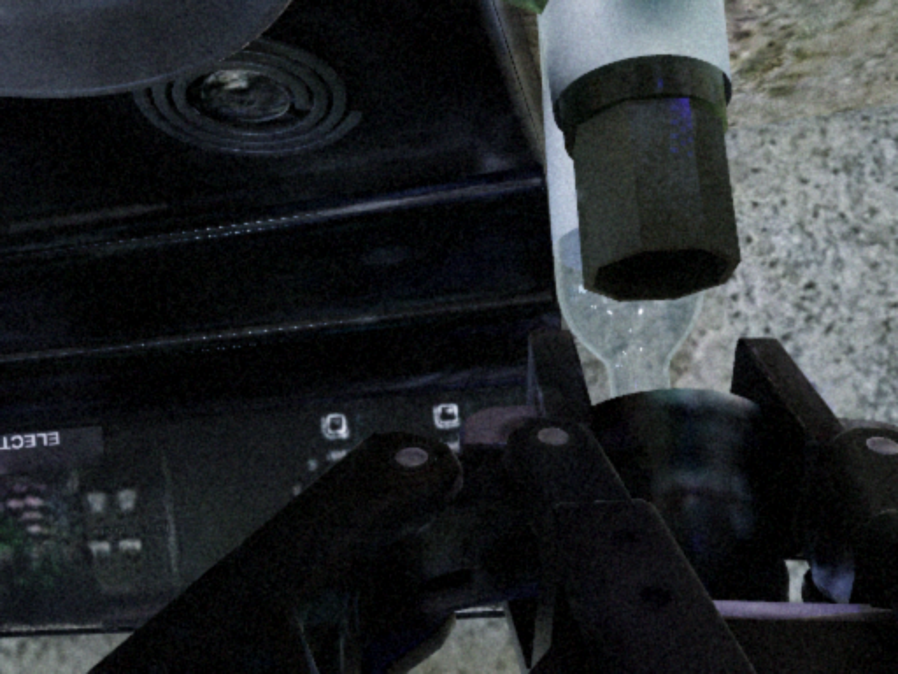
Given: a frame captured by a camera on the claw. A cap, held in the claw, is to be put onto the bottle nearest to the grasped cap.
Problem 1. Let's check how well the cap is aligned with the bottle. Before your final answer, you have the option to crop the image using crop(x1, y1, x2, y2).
crop(468, 110, 898, 540)
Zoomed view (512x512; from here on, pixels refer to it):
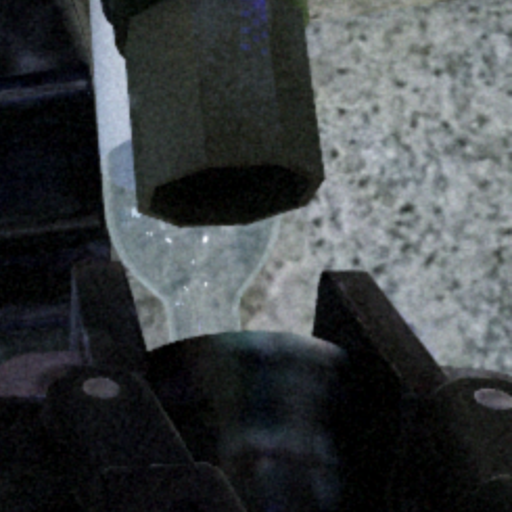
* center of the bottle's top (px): [228, 196]
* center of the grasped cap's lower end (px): [237, 377]
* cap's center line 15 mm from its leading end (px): [246, 484]
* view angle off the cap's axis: 68 degrees
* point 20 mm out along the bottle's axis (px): [243, 337]
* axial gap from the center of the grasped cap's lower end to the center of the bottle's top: 24 mm
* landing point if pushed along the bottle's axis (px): [219, 212]
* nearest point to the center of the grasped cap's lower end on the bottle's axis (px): [246, 366]
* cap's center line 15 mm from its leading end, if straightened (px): [248, 488]

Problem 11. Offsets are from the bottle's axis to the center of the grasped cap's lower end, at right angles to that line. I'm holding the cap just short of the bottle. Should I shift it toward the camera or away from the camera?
I should shift it toward the camera.

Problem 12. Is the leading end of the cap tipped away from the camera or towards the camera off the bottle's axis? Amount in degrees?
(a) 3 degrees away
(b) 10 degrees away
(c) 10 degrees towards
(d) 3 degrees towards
b

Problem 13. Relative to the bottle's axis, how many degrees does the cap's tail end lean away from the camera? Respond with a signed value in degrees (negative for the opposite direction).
-10
